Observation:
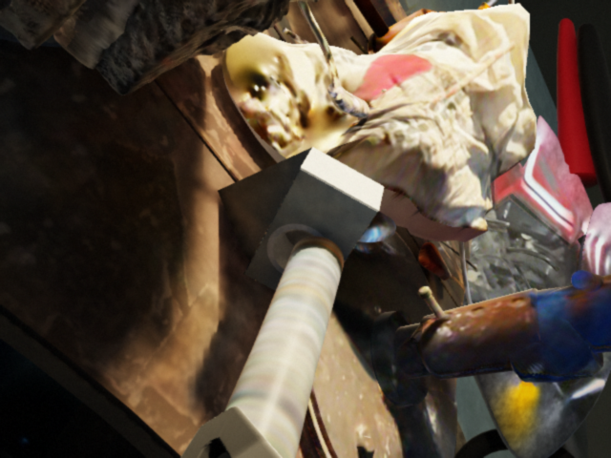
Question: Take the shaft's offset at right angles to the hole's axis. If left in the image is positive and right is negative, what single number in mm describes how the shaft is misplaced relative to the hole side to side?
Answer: -10.5 mm

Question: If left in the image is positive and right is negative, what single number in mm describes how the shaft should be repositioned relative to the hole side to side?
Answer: +10.5 mm

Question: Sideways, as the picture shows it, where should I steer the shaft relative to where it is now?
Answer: Further left
